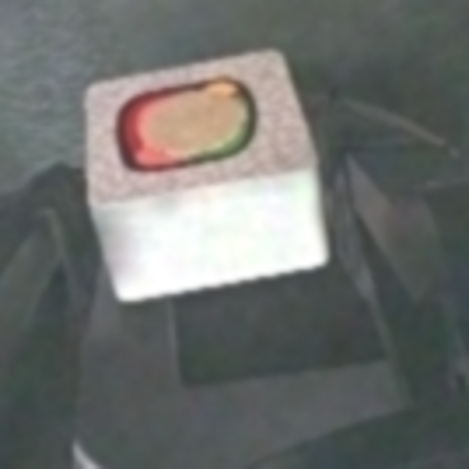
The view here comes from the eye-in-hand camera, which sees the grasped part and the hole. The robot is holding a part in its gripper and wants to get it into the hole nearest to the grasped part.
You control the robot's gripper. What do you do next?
Tilt the part's back end 13.6° nearer to the camera, pivoting on its leading end. Roll it 2.0° clockwise, as seen from its back end. Shift the part 9.8 mm to the right and 5.1 mm nearer to the camera. Then push it straight in.
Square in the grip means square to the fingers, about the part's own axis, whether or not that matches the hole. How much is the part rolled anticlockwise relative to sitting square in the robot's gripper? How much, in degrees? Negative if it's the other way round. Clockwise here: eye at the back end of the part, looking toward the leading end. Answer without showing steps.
+2.8
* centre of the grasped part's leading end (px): [211, 214]
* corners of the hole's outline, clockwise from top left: [158, 203], [359, 174], [406, 357], [172, 390]
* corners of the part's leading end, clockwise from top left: [110, 171], [294, 136], [332, 265], [114, 305]
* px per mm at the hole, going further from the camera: 4.5
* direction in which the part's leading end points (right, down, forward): [0.16, 0.81, 0.57]
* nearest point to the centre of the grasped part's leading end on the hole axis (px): [268, 229]
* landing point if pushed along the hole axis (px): [220, 259]
